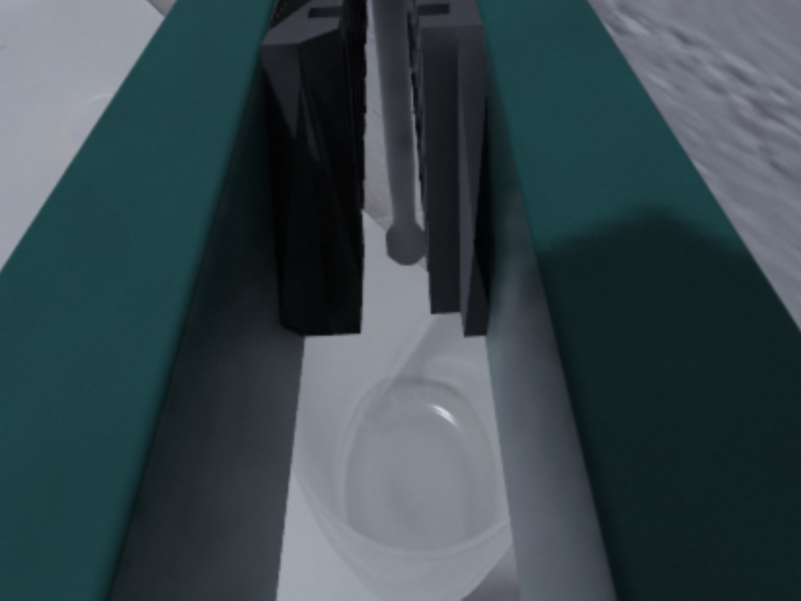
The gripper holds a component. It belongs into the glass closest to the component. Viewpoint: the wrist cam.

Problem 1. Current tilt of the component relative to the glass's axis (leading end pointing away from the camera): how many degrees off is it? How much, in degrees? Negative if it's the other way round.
2
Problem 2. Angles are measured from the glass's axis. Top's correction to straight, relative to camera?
2° away from the camera.
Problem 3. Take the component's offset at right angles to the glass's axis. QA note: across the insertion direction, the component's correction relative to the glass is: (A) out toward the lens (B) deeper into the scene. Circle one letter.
A
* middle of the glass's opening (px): x=415, y=355
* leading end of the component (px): x=407, y=263
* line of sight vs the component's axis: 23°
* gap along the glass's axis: 33 mm
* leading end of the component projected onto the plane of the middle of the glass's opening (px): x=411, y=329
